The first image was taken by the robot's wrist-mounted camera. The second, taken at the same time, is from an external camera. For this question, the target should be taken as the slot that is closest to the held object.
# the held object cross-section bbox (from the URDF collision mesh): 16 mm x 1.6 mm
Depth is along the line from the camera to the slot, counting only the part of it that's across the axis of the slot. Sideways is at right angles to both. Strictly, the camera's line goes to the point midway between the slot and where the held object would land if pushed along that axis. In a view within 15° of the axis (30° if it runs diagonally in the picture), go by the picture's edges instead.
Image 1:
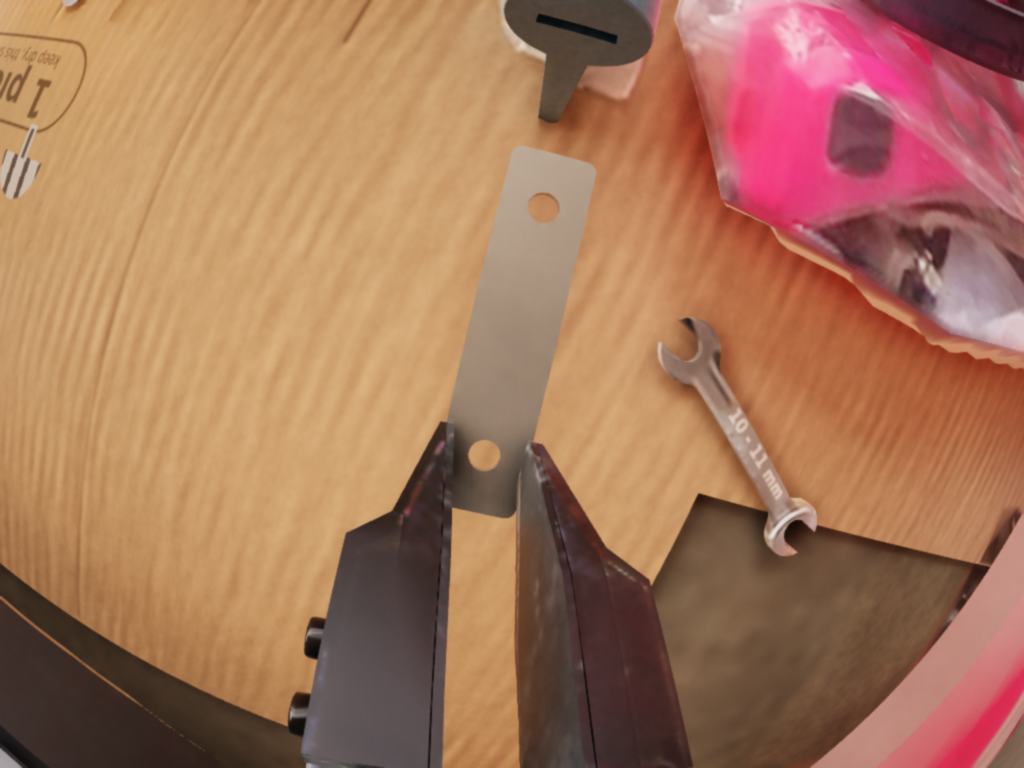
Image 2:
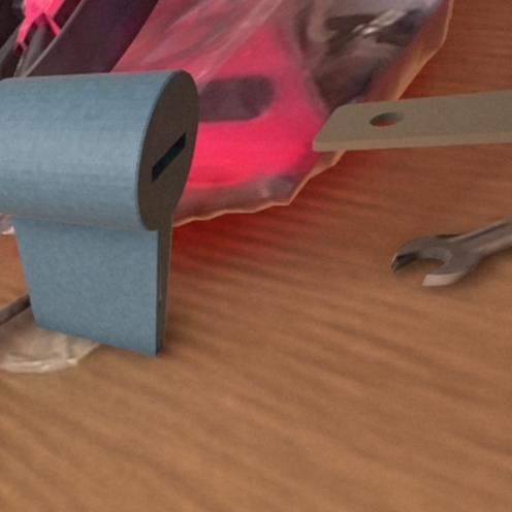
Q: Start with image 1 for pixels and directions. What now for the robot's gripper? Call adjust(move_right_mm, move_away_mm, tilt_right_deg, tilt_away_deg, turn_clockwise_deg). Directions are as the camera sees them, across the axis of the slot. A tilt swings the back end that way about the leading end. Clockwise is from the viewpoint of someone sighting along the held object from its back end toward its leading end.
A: adjust(-2.6, 5.2, -1, 4, 0)

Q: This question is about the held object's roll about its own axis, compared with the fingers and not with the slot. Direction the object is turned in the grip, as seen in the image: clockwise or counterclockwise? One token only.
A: counterclockwise

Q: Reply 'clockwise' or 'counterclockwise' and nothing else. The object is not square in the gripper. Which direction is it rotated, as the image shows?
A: counterclockwise
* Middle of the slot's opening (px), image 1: (577, 28)
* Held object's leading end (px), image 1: (556, 155)
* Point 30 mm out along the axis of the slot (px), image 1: (544, 147)
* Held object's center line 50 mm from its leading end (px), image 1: (493, 417)
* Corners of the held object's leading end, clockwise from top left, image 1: (514, 143), (597, 165), (595, 168), (514, 146)
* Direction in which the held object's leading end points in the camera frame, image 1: [0.23, -0.97, -0.07]
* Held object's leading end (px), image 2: (324, 128)
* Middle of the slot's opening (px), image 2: (169, 156)
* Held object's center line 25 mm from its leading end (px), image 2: (476, 117)
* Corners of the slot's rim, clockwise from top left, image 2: (186, 130), (185, 146), (151, 184), (151, 167)
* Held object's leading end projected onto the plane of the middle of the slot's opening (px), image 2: (175, 127)
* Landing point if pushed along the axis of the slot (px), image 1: (593, 19)
